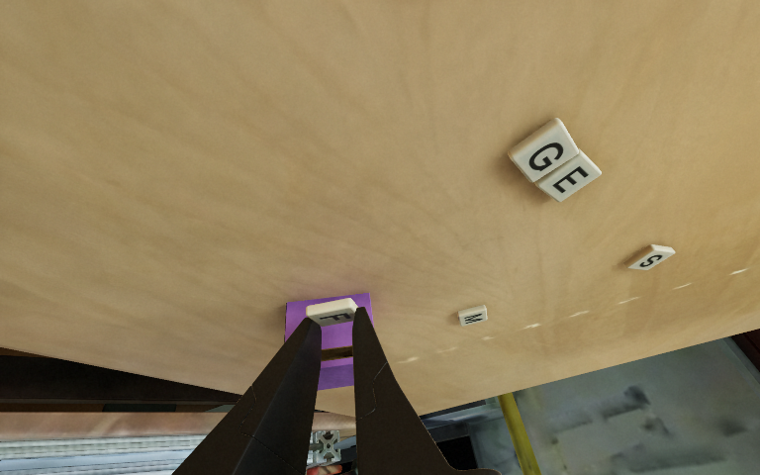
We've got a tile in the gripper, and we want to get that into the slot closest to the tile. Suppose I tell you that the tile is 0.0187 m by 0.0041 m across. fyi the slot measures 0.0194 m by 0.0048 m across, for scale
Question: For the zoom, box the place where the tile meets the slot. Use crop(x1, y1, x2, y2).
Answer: crop(300, 250, 420, 370)
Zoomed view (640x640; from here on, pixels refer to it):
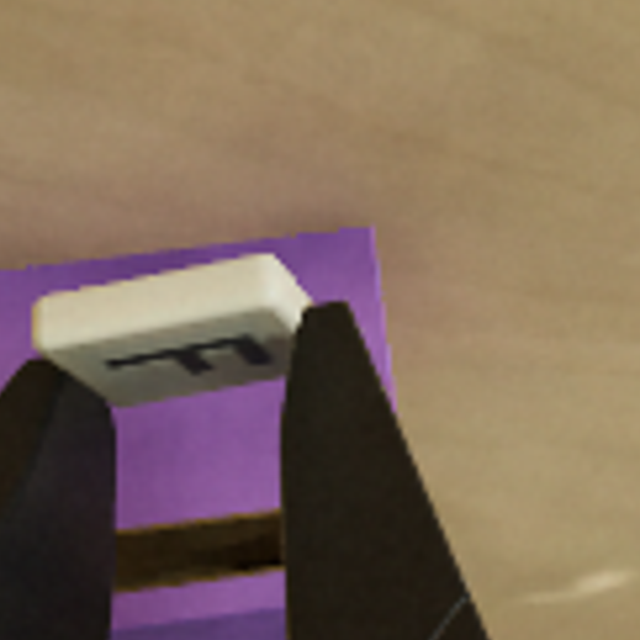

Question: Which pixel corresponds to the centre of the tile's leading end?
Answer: [223, 366]

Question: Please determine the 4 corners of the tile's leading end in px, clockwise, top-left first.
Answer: [111, 362], [333, 320], [338, 370], [114, 413]

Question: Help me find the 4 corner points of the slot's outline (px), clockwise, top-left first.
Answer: [88, 538], [300, 511], [304, 563], [89, 592]

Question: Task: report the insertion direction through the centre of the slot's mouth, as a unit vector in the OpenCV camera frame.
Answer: [0.00, 0.63, 0.78]

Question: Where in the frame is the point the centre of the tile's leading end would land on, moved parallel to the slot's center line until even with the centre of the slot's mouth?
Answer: [251, 493]

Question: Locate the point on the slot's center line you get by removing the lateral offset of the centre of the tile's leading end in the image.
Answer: [159, 429]

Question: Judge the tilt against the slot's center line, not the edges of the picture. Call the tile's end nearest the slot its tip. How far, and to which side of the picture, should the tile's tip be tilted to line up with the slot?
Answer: 12.7° to the left

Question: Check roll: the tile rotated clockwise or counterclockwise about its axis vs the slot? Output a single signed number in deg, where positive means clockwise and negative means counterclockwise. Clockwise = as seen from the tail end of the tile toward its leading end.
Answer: 0.6

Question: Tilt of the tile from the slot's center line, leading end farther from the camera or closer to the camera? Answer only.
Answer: farther

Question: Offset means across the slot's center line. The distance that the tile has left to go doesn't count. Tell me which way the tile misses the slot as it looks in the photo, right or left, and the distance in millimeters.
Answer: Right, 6.1 millimeters

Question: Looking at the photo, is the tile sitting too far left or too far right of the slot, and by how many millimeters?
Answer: Too far right, 6.1 mm

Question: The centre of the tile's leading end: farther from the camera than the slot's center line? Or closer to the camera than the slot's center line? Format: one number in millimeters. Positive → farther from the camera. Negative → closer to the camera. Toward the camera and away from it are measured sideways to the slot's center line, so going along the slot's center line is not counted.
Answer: 3.6

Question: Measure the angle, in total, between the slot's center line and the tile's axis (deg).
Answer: 14.3
